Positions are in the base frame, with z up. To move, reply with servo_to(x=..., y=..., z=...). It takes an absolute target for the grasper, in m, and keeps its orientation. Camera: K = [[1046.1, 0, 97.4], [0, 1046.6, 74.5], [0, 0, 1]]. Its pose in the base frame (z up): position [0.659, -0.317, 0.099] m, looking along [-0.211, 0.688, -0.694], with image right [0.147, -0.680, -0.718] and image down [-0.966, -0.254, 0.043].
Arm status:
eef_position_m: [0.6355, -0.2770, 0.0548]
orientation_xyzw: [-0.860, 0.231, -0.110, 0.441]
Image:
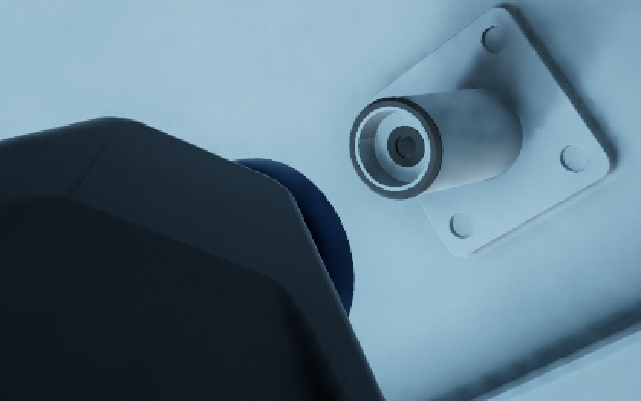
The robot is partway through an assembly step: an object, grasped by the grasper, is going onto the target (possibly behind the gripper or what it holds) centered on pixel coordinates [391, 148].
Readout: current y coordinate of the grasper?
-0.2770 m
